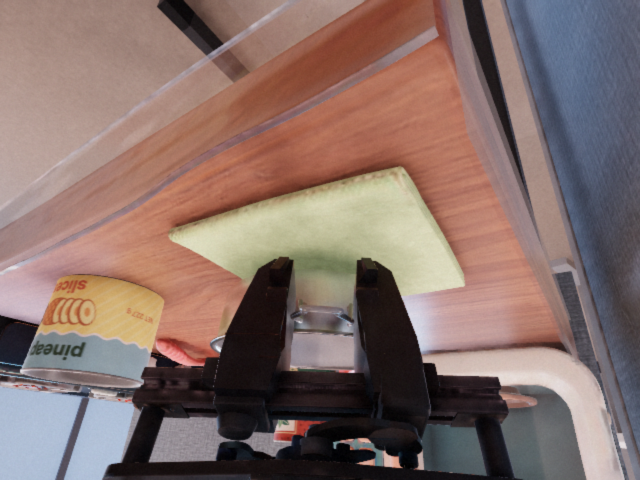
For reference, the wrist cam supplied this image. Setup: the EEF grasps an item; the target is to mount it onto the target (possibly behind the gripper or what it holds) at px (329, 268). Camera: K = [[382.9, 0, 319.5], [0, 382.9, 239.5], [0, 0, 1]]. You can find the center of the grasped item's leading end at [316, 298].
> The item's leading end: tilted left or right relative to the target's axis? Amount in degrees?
1° left

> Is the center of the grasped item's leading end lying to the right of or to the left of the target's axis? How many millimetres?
5.8 mm left

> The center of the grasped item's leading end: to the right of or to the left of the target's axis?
left

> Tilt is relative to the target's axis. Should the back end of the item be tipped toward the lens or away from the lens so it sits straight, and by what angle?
Toward the lens, 2°

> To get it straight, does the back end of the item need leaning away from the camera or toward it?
Toward the camera

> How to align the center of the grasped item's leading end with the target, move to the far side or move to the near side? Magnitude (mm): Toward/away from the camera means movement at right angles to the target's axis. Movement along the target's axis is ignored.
25.3 mm to the near side

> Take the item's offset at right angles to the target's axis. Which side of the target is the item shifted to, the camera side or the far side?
The far side, 25.3 mm.
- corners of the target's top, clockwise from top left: [165, 241], [405, 178], [468, 291], [292, 311]
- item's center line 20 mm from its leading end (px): [314, 336]
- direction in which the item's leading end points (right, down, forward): [0.05, -0.89, 0.44]
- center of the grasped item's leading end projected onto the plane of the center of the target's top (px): [316, 286]
